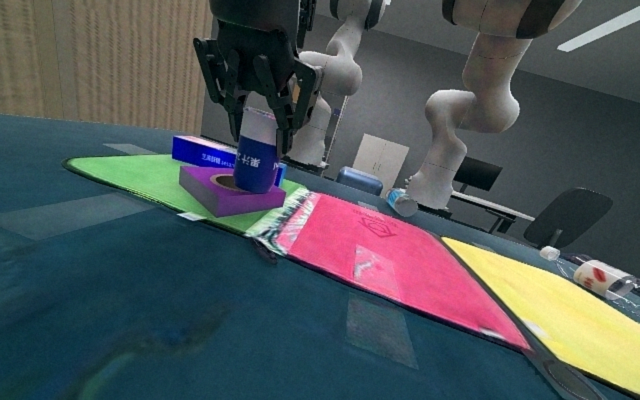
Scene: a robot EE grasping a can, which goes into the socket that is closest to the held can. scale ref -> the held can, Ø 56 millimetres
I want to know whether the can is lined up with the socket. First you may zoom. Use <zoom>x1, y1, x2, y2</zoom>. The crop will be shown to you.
<zoom>180, 100, 320, 240</zoom>
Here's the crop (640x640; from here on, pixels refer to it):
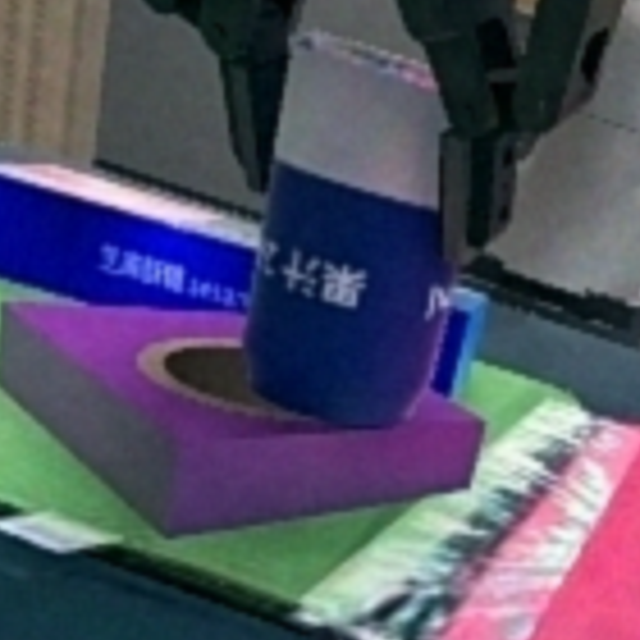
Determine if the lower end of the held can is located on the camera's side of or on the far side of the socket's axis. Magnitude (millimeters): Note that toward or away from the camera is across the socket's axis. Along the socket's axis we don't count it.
Can't tell exactly from this view: somewhere between 27.0 mm to the camera's side and 7.0 mm to the camera's side. I'd look again from closer, or from another side.
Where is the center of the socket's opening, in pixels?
(267, 377)
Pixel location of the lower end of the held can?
(333, 395)
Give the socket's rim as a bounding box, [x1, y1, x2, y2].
[163, 345, 363, 413]
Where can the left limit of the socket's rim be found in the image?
(164, 357)
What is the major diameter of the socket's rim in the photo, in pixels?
203 px
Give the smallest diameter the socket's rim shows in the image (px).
58 px
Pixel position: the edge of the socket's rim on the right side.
(363, 395)
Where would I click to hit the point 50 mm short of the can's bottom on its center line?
(365, 238)
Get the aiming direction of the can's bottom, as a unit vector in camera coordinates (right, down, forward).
[-0.29, 0.91, 0.29]
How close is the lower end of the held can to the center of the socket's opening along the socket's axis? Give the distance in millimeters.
2.3 mm
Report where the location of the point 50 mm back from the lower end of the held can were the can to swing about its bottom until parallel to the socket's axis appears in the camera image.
(365, 238)
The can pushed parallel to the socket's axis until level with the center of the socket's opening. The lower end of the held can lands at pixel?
(331, 402)
